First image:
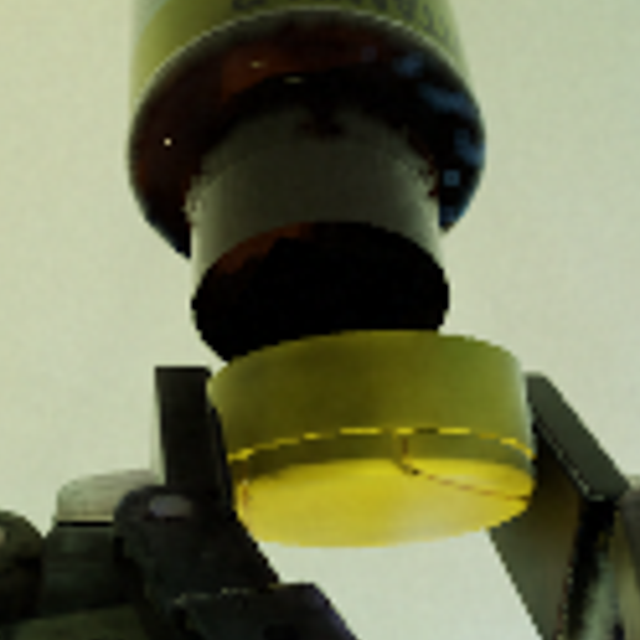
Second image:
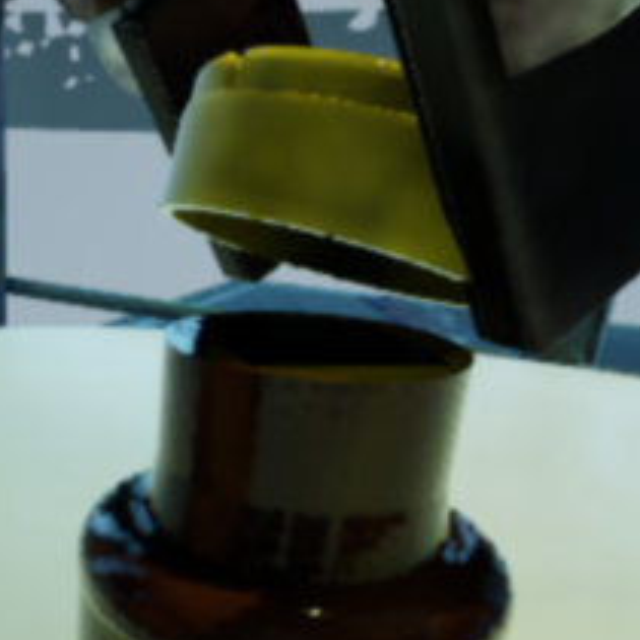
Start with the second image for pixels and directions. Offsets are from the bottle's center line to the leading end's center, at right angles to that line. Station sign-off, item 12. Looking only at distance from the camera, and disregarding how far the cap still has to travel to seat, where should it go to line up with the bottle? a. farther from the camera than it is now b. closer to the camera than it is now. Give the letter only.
b
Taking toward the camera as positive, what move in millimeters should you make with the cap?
7.6 mm
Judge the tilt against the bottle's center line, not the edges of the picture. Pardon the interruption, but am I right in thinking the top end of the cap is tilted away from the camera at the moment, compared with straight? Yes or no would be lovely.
Yes
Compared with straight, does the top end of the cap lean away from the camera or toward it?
away
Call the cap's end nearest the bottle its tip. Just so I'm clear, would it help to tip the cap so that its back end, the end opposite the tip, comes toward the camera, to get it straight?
Yes
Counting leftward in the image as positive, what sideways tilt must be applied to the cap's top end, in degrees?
12°
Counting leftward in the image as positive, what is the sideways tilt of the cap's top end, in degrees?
-12°
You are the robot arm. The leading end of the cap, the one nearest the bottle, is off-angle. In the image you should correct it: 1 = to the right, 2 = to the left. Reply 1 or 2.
1
